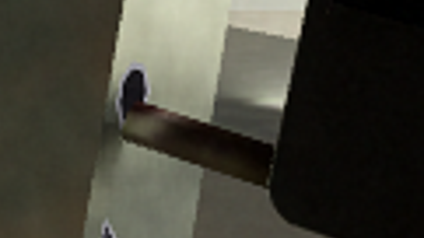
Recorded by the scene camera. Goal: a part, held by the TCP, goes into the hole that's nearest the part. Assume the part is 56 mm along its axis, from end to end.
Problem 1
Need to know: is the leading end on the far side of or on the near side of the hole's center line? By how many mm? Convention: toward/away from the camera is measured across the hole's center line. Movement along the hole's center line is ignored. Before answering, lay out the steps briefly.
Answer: Leading end at [132, 121], hole at [133, 96]
Gap along the axis ≈ 1.4 mm
Pushed straight in, it lands at [119, 119]
Its miss has a component of 10.9 px to the near side
Scale that way ≈ 4.5 px/mm
Offset = 10.9 / 4.5 = 2.4 mm
Answer: 2.4 mm to the near side
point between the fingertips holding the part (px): [388, 227]
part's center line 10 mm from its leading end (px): [226, 152]
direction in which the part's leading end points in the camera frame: [-0.93, -0.29, 0.24]
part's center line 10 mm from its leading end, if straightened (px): [228, 132]
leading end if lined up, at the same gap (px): [146, 98]
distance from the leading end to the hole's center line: 3.4 mm
